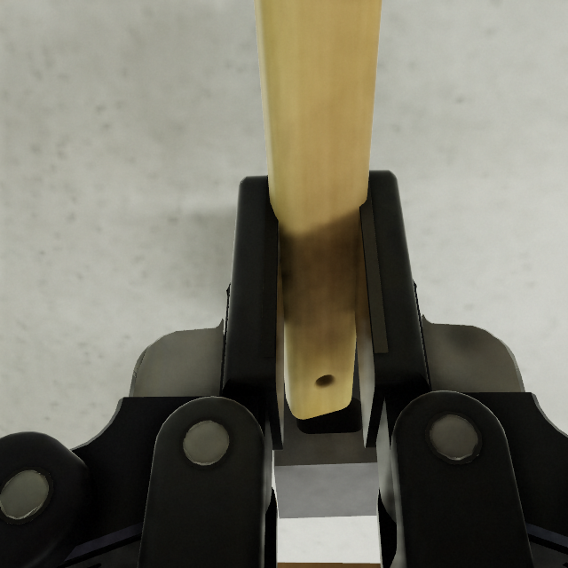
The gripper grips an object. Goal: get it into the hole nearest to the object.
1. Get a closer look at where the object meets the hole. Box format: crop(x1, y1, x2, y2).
crop(190, 210, 460, 480)
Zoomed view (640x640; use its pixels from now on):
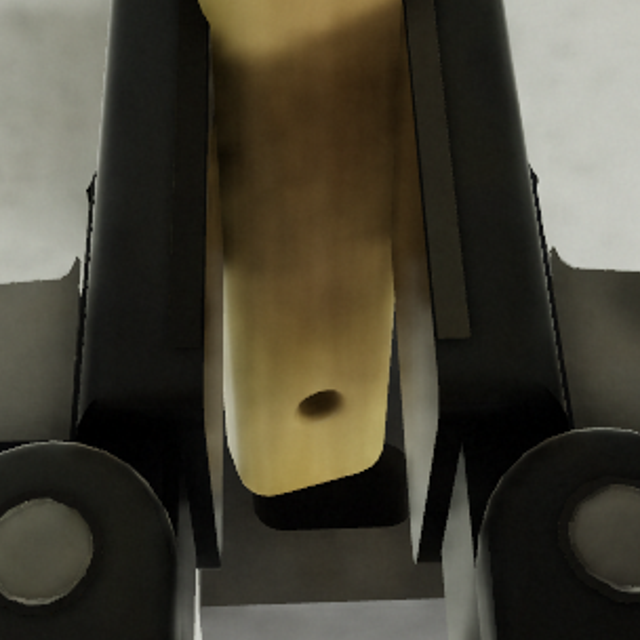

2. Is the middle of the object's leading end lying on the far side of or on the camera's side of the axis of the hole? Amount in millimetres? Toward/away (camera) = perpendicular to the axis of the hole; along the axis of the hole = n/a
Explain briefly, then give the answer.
Leading end at (305, 458), hole at (332, 485)
Gap along the axis ≈ 4.7 mm
Pushed straight in, it lands at (305, 487)
Its miss has a component of 3.4 px towards the camera
Scale that way ≈ 9.48 px/mm
Offset = 3.4 / 9.48 = 0.4 mm
So: Camera's side, 0.4 mm

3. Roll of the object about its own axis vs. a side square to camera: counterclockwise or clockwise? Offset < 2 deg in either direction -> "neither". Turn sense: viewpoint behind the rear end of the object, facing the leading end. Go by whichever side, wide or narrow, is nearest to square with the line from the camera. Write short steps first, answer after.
Across its leading end, its midline runs from (239, 476) to (370, 440)
Square to the camera, that would run from (236, 457) to (374, 459)
So it's rolled about 18° counterclockwise
So: Counterclockwise

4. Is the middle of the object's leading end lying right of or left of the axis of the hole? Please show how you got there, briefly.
Leading end at (305, 458), hole at (332, 485)
Gap along the axis ≈ 4.7 mm
Pushed straight in, it lands at (305, 487)
Its miss has a component of 27.0 px left
Scale that way ≈ 11.05 px/mm
Offset = 27.0 / 11.05 = 2.4 mm
So: Left

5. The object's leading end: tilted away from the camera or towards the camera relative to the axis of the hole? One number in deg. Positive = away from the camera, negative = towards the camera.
0

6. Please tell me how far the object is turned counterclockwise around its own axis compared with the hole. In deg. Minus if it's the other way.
+15
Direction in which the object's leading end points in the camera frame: [0.04, 0.71, 0.70]
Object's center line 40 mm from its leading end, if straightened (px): (305, 123)
